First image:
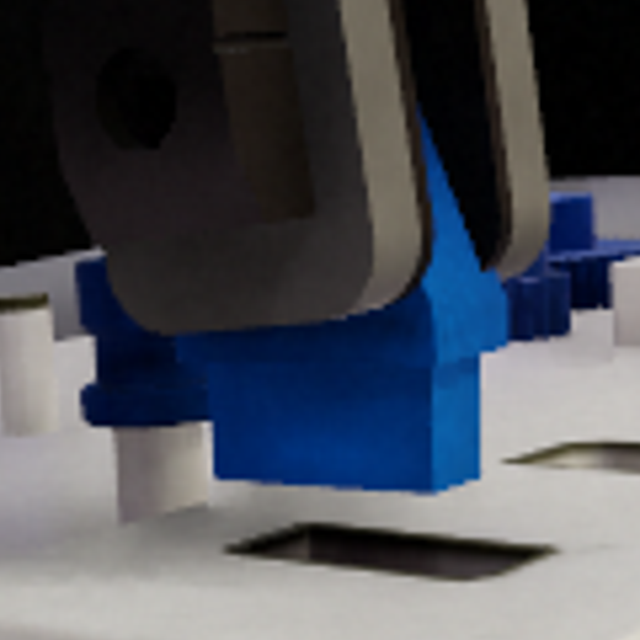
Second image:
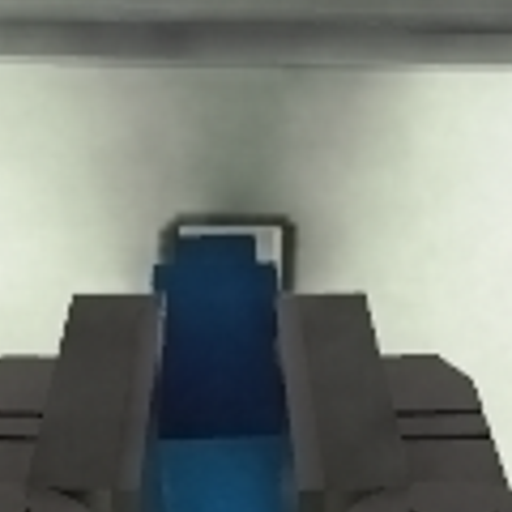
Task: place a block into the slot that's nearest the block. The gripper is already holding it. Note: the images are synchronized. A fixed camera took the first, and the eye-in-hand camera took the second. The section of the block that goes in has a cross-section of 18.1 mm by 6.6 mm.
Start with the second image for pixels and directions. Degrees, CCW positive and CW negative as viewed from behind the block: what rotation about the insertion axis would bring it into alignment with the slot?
-6°
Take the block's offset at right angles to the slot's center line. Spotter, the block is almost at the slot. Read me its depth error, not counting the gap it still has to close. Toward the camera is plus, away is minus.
+2.7 mm
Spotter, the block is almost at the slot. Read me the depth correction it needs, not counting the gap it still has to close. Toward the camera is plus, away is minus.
-2.7 mm
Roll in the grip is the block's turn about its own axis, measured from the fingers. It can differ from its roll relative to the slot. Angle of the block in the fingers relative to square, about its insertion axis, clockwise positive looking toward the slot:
-4°
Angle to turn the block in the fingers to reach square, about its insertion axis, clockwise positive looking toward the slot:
+4°
